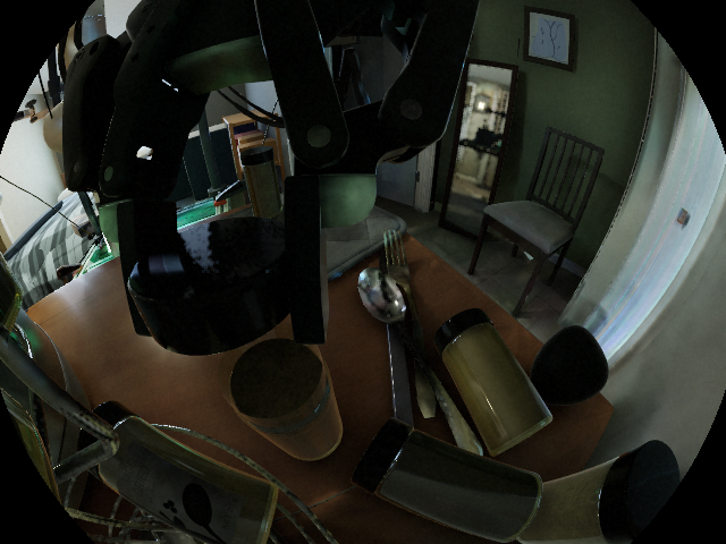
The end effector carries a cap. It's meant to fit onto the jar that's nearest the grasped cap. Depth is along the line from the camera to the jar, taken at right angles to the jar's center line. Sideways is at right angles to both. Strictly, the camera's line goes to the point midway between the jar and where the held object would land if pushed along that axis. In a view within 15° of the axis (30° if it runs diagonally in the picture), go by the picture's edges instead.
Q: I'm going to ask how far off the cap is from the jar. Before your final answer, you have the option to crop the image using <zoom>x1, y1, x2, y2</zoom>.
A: <zoom>50, 234, 360, 544</zoom>
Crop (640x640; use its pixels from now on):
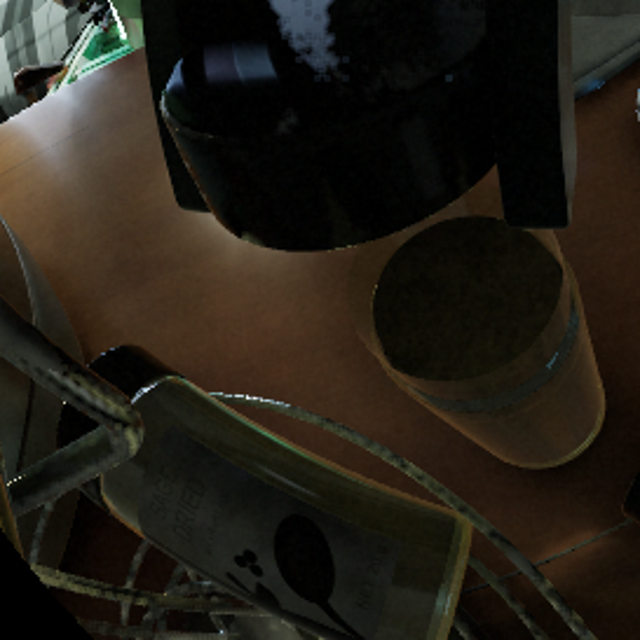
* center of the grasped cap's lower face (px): [354, 124]
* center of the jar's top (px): [463, 296]
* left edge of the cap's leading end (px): [204, 185]
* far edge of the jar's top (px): [422, 228]
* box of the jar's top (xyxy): [372, 215, 562, 390]
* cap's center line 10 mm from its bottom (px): [333, 56]
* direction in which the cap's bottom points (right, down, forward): [-0.01, 0.86, 0.52]
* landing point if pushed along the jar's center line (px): [448, 289]
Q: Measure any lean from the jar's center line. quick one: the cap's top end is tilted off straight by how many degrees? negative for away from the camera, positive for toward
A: -8°
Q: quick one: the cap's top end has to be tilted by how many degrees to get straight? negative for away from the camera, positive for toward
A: +8°
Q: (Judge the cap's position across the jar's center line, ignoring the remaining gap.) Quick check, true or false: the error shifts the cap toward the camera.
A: False
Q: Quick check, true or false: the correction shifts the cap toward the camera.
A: True
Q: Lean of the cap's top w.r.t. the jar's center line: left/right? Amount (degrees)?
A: right, 7°
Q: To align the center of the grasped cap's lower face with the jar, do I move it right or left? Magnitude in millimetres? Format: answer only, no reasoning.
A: right, 1.9 mm
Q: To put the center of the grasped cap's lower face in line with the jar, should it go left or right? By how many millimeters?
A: right, 1.9 mm
